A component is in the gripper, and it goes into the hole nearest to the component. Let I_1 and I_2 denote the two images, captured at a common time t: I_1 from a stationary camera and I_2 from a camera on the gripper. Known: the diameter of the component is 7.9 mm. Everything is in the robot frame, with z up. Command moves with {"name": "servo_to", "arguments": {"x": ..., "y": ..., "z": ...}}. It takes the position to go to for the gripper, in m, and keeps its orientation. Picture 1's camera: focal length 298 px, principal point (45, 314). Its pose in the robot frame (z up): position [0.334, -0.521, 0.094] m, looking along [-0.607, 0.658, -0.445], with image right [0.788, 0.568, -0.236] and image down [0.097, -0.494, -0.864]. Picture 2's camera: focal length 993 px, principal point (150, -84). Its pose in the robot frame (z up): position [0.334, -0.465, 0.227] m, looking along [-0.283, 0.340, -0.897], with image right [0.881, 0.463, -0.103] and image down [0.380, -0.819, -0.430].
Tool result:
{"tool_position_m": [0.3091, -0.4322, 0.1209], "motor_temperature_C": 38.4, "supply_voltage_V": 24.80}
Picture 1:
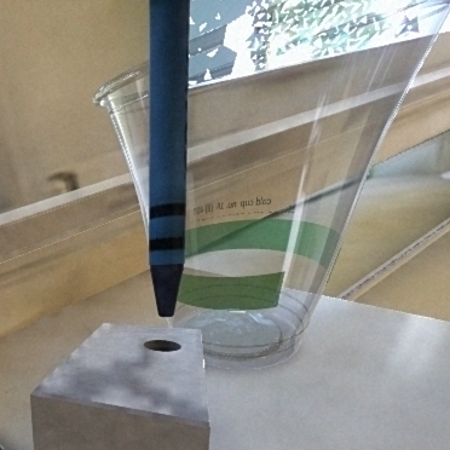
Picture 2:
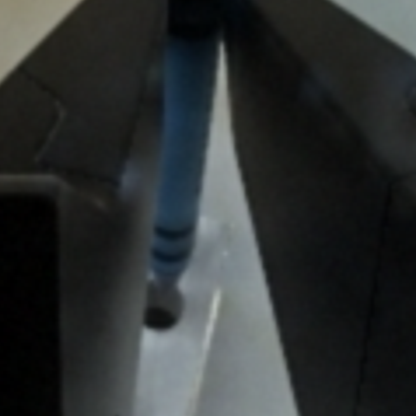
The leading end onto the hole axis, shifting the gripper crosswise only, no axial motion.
{"name": "servo_to", "arguments": {"x": 0.3087, "y": -0.4331, "z": 0.1212}}
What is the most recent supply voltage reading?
24.80 V
